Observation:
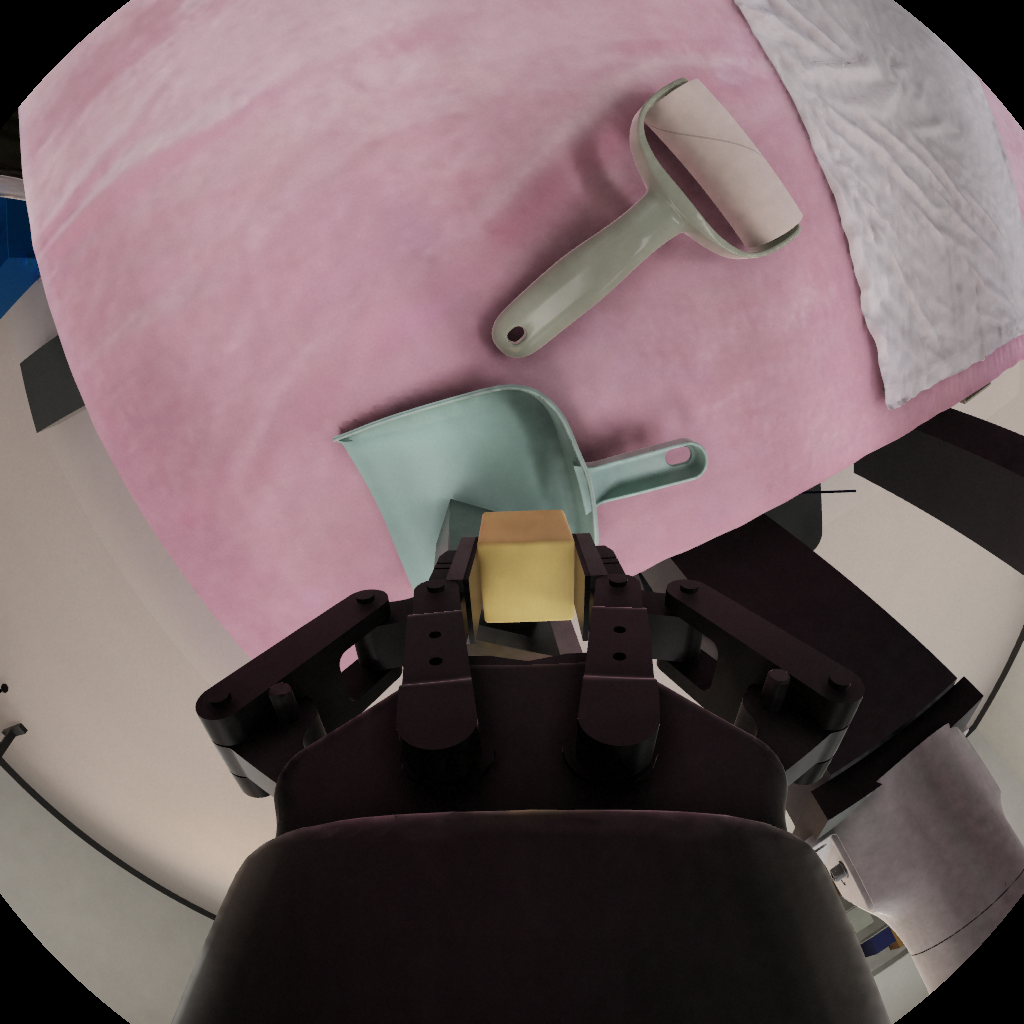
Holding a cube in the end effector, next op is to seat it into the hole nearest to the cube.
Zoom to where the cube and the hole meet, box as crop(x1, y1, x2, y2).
crop(430, 500, 620, 690)
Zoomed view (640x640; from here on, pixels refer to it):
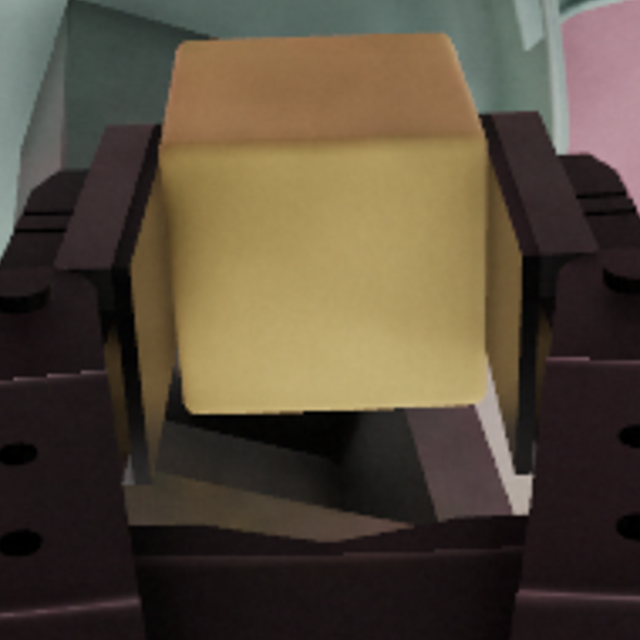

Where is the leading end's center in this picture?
[331, 339]

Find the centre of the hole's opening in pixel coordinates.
[279, 404]

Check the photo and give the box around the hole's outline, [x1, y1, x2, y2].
[135, 289, 440, 529]

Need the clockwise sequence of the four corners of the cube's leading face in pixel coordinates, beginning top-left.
[198, 277], [454, 265], [488, 410], [183, 423]

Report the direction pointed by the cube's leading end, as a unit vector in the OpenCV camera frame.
[0.05, 0.95, 0.32]

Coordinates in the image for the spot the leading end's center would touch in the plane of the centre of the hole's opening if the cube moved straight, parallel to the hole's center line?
[297, 413]

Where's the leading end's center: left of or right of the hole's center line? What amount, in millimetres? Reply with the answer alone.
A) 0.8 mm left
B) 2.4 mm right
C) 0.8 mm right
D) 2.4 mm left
B

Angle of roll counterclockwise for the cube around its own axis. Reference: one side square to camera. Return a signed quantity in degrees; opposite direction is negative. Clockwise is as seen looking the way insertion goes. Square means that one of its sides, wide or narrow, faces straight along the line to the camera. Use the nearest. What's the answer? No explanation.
+1

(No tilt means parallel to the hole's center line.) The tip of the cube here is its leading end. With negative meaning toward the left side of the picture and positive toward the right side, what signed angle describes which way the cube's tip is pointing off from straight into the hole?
+22°

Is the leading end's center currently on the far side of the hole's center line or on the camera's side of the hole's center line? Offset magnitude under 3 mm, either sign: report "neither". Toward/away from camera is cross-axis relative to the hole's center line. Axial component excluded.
neither

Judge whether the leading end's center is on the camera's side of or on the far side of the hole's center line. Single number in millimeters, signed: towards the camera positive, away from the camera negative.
+0.1

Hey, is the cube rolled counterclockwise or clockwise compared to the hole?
Clockwise

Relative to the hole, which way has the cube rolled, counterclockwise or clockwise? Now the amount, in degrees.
7° clockwise
